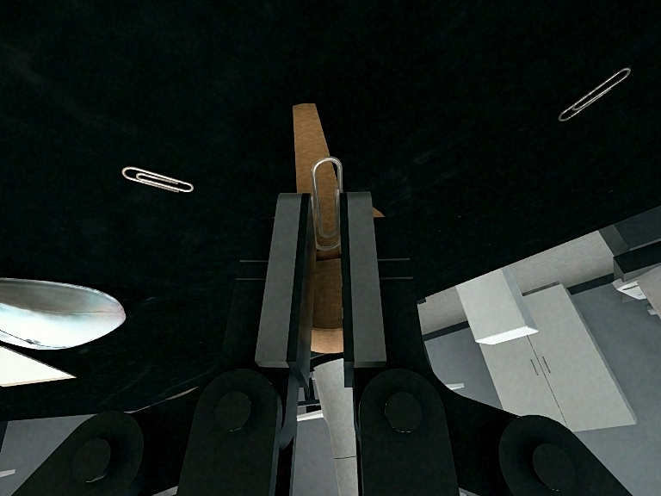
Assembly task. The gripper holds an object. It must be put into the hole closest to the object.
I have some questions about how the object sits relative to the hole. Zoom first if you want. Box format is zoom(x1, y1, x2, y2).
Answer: zoom(250, 160, 420, 330)
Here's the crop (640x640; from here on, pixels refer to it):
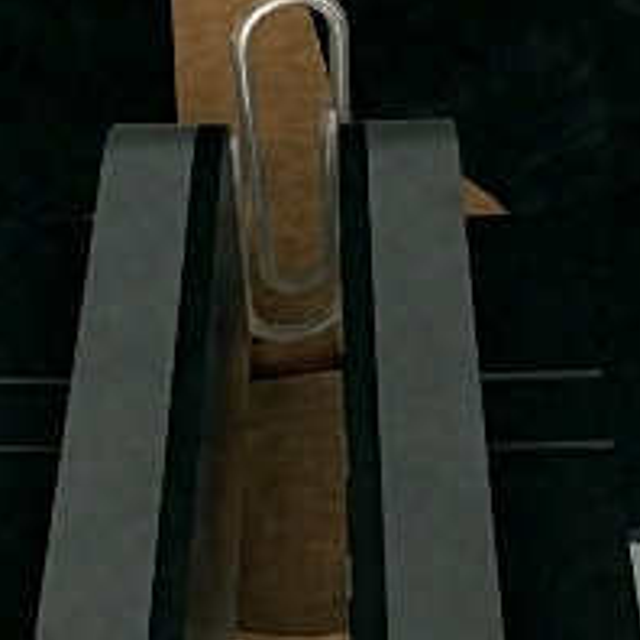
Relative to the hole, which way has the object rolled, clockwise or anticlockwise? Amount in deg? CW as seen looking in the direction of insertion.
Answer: anticlockwise, 7 degrees
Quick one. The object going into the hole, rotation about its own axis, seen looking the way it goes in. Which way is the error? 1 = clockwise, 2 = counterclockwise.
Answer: 2
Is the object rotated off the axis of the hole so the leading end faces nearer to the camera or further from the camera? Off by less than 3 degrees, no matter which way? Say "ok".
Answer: nearer
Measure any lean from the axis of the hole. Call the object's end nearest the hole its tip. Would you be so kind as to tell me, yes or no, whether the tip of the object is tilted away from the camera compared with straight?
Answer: No
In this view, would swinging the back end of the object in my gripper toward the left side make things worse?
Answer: Yes
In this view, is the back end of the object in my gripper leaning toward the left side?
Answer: Yes
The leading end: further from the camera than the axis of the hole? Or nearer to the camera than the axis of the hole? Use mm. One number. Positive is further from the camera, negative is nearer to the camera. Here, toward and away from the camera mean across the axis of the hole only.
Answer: -2.8
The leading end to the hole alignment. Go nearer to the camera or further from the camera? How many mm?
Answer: further, 2.8 mm
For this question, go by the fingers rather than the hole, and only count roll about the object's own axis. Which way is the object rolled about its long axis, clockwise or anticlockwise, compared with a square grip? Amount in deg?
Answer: anticlockwise, 16 degrees
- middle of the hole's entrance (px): (297, 356)
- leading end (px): (298, 337)
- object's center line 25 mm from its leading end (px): (281, 52)
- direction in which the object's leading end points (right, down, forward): [0.03, 0.64, 0.76]
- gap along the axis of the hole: 8.5 mm
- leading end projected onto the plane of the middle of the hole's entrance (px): (299, 388)
